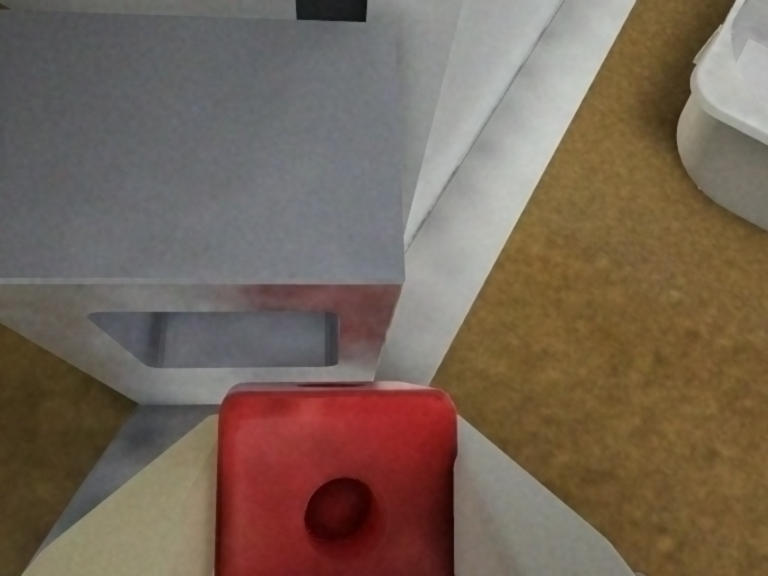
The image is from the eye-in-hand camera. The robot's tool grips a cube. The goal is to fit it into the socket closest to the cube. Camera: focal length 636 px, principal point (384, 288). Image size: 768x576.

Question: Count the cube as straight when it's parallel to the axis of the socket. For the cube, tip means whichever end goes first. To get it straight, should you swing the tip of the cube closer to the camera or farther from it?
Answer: farther
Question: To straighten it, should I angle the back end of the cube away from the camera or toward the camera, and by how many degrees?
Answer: Toward the camera, 14 degrees
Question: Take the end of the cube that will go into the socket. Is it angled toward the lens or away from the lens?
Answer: Toward the lens
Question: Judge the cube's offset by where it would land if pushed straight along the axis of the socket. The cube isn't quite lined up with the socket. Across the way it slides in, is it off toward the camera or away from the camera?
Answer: away
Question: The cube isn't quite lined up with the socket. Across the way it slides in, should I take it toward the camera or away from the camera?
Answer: toward
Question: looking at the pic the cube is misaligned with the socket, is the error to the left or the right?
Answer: to the right
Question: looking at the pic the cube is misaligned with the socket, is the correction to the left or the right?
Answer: to the left
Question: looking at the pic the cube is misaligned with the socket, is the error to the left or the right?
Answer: to the right
